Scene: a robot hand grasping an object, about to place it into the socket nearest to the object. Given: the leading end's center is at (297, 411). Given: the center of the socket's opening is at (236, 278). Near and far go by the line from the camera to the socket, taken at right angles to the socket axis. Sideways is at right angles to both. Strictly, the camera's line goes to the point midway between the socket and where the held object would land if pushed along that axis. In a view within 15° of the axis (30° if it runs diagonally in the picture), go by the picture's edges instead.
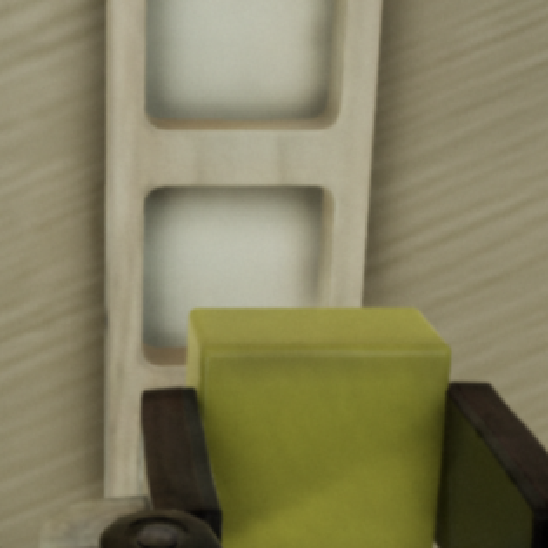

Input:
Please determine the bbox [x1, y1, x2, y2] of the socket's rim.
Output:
[140, 186, 336, 366]
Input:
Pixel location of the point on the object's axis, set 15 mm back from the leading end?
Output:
(319, 456)
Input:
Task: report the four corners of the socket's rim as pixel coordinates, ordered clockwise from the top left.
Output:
(144, 186), (336, 186), (324, 364), (140, 366)
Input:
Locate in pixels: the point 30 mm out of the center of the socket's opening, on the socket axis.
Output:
(260, 326)
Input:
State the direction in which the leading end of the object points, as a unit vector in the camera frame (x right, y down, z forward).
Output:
[-0.07, -0.28, 0.96]
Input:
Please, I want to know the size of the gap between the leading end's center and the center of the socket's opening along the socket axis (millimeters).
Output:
91.6 mm
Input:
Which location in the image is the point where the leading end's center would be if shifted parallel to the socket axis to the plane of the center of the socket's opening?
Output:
(212, 234)
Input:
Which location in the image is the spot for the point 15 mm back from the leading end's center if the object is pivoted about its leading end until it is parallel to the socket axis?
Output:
(320, 457)
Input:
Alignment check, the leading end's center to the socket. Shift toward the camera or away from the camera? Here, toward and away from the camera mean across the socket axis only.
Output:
away
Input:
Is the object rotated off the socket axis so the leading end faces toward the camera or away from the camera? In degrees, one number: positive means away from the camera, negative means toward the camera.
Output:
0.7
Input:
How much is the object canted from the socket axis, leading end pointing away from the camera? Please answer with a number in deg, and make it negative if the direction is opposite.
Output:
0.7
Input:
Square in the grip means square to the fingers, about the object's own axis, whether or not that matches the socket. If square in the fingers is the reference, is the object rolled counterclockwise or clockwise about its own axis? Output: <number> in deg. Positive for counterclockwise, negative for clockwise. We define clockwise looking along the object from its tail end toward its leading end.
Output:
-1.7
